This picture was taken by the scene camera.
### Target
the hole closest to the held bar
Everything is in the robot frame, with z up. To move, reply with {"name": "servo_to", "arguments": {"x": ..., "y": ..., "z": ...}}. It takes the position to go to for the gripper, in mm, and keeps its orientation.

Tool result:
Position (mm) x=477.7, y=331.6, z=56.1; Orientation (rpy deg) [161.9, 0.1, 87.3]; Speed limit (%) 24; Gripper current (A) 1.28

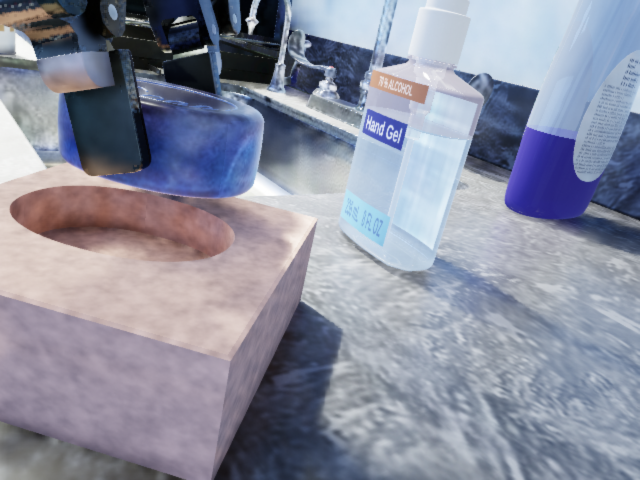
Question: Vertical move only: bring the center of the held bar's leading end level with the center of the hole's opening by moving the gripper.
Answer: {"name": "servo_to", "arguments": {"x": 477.7, "y": 331.6, "z": 42.8}}
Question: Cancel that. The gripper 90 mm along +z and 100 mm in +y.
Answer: {"name": "servo_to", "arguments": {"x": 477.7, "y": 431.6, "z": 146.1}}
